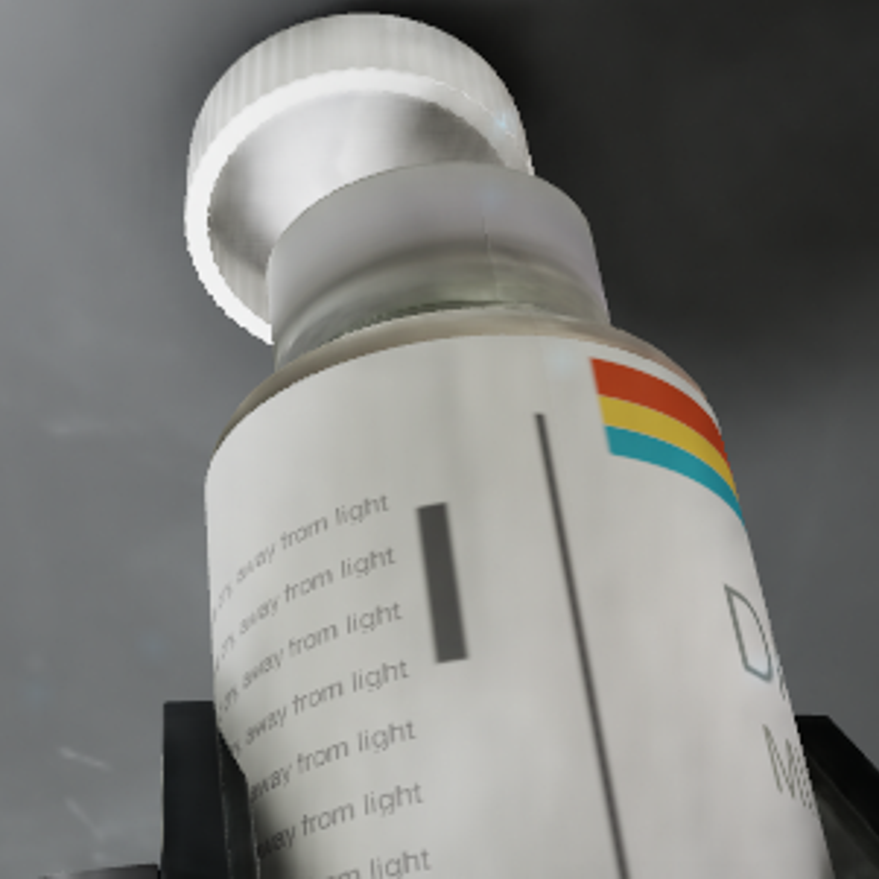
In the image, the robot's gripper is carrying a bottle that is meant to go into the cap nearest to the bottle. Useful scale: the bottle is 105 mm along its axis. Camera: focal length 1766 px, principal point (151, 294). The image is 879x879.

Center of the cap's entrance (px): (360, 225)
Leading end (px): (428, 268)
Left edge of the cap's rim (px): (206, 241)
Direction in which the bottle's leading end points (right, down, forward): [-0.02, -0.80, 0.60]
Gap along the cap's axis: 10.3 mm
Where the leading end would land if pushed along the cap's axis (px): (421, 216)

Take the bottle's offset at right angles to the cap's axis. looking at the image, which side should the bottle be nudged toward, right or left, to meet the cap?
left

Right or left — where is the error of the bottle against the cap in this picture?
Right

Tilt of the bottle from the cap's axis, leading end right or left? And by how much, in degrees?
Left, 1 degree

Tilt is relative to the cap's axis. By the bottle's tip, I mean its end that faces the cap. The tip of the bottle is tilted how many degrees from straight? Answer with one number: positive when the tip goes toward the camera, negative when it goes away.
+18°
